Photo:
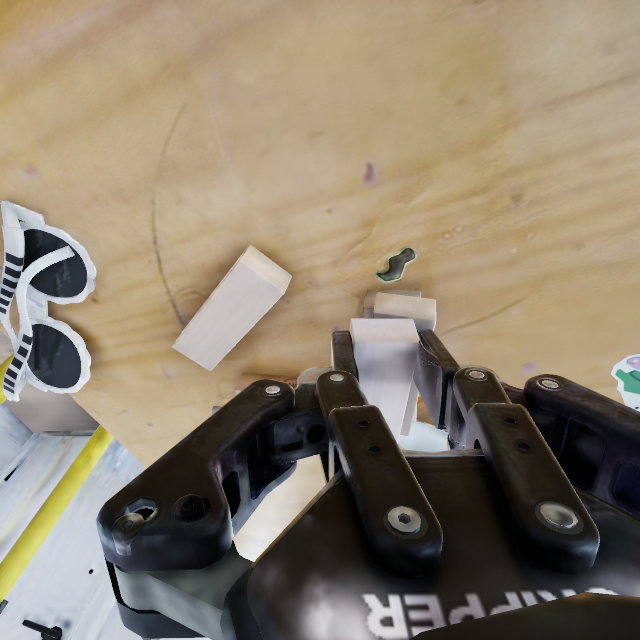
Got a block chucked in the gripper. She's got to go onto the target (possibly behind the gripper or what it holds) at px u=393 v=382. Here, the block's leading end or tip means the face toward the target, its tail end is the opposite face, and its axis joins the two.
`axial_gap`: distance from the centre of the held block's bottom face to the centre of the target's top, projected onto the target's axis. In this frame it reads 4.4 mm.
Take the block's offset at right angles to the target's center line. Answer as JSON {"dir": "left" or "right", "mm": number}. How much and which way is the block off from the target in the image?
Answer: {"dir": "left", "mm": 8.9}

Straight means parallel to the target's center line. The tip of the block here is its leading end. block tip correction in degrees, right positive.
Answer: 13

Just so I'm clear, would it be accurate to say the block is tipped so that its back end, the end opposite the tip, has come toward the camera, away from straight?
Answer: Yes
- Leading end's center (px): x=372, y=385
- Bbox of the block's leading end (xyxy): [339, 317, 413, 439]
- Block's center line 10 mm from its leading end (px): x=374, y=403
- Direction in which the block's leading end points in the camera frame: [-0.03, -0.61, 0.79]
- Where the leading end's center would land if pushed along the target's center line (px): x=373, y=378
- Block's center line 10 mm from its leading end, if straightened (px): x=369, y=403
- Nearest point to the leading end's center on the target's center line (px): x=392, y=389
